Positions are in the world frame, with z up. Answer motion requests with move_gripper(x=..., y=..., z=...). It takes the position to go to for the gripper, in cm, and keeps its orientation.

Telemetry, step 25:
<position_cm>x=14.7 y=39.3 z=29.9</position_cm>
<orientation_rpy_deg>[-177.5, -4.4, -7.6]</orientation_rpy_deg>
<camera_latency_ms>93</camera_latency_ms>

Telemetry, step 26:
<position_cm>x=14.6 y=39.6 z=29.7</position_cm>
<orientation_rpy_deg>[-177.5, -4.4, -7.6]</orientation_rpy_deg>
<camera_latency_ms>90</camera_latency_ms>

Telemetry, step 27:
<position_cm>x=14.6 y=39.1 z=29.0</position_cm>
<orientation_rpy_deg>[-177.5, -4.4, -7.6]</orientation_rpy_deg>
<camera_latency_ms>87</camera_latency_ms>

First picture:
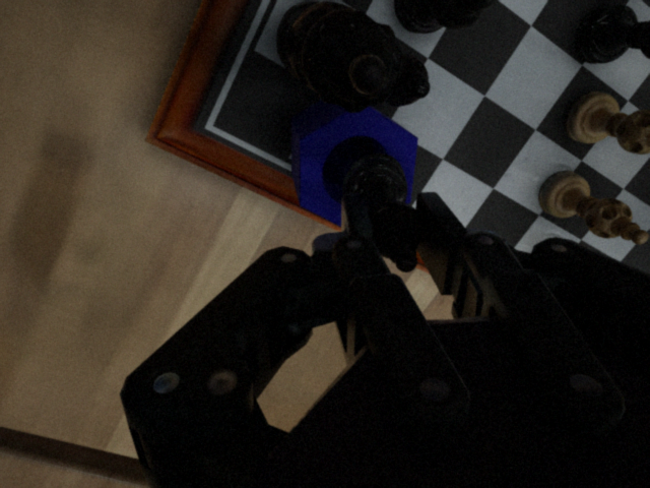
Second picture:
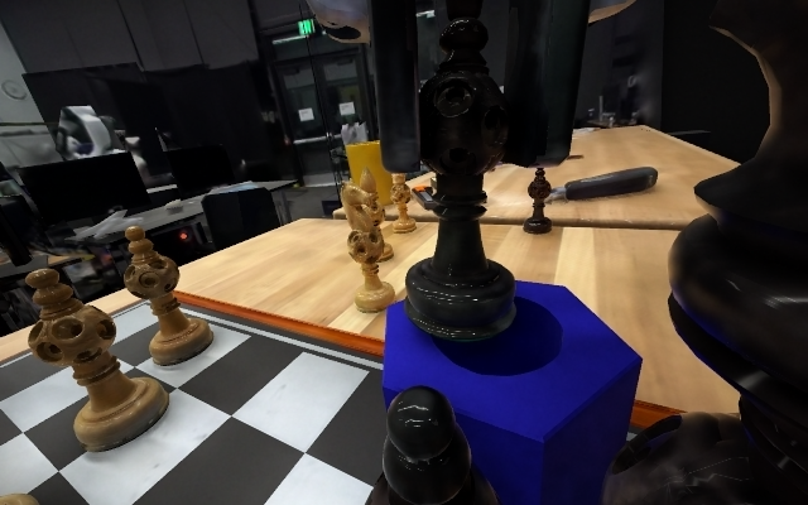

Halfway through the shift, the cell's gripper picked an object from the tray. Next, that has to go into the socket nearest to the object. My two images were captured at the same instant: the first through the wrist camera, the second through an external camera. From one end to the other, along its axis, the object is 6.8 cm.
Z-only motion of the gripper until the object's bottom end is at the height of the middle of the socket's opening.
move_gripper(x=14.6, y=39.1, z=28.7)
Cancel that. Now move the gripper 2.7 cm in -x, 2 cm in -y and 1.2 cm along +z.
move_gripper(x=11.9, y=37.1, z=30.2)
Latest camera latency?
87 ms
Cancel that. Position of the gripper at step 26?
x=14.6 y=39.6 z=29.7
